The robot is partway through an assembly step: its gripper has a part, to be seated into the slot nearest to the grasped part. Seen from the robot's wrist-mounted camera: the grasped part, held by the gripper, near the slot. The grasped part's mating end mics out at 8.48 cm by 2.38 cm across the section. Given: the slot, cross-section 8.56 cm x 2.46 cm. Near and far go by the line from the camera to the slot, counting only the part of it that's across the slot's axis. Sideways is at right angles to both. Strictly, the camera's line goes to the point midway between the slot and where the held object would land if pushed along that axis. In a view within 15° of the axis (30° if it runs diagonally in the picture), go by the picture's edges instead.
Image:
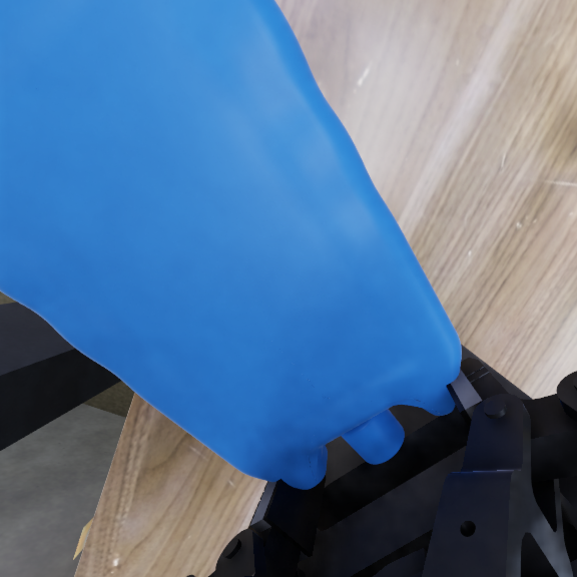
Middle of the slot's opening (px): (398, 461)
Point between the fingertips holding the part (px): (375, 421)
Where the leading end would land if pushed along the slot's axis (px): (403, 467)
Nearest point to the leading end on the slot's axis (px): (379, 438)
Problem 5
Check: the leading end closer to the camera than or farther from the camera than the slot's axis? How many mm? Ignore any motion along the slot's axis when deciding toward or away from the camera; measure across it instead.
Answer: Closer, 5.2 mm
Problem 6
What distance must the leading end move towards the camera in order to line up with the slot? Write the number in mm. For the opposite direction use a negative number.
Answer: -5.2
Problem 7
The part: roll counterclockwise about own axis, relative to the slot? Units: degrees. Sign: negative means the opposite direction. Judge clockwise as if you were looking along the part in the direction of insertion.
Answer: -5
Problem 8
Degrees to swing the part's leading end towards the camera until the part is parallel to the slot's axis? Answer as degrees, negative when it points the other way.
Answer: 4
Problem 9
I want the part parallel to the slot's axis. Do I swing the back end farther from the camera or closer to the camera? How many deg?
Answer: Farther, 4°
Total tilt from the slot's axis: 5°
